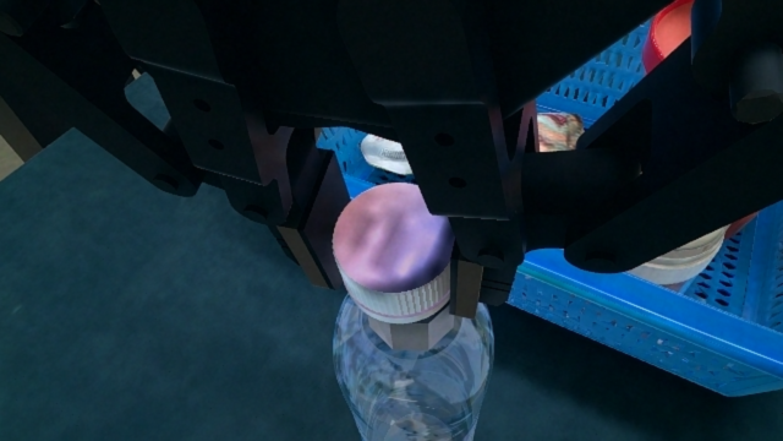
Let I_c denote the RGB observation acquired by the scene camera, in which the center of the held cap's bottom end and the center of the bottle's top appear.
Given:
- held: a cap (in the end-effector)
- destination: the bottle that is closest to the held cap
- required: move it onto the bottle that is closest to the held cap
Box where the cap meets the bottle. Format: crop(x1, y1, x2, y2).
crop(320, 190, 530, 400)
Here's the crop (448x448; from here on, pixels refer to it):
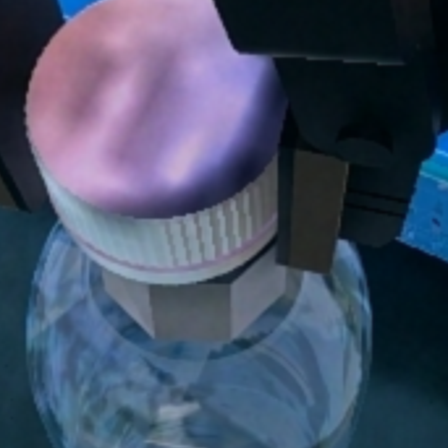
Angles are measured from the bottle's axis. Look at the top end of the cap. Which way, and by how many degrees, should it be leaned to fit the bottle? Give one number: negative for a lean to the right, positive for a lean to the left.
-3°
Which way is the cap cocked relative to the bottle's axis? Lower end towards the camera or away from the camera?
Away
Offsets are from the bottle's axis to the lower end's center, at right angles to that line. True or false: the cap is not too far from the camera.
False
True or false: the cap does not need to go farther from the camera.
True
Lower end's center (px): (173, 165)
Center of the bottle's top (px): (191, 196)
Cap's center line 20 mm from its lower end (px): (158, 93)
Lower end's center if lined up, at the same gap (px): (190, 181)
